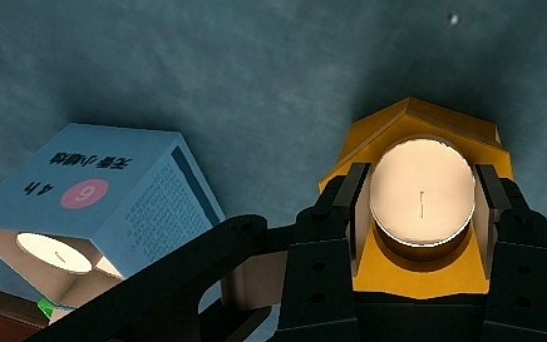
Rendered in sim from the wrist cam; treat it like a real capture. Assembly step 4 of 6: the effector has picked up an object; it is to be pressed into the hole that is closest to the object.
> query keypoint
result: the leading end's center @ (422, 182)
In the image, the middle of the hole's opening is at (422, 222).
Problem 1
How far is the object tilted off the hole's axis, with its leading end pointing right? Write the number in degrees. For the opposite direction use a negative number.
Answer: 0
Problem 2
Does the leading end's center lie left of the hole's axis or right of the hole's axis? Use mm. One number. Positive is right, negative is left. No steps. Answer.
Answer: 0.0
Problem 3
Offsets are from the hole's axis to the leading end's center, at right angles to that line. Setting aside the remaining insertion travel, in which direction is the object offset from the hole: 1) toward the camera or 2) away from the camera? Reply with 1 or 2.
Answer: 1
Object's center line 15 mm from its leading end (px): (422, 193)
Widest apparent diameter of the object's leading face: 98 px
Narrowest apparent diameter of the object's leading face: 97 px
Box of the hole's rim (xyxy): [371, 172, 473, 272]
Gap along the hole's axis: 4.6 mm
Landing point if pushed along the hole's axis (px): (422, 179)
